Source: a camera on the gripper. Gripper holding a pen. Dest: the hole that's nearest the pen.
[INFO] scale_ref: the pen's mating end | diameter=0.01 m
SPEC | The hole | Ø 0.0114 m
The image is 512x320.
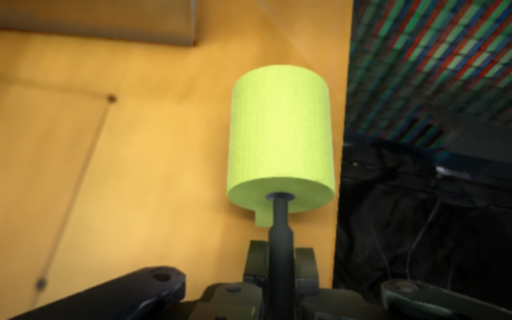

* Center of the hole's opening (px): x=280, y=197
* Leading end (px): x=280, y=200
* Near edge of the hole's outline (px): x=280, y=192
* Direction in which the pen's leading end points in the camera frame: [0.02, -0.90, 0.44]
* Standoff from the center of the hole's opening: 2.3 mm
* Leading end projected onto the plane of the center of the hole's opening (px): x=280, y=195
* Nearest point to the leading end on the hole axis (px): x=280, y=202
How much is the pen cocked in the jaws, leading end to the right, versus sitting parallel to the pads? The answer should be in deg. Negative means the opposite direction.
0.2
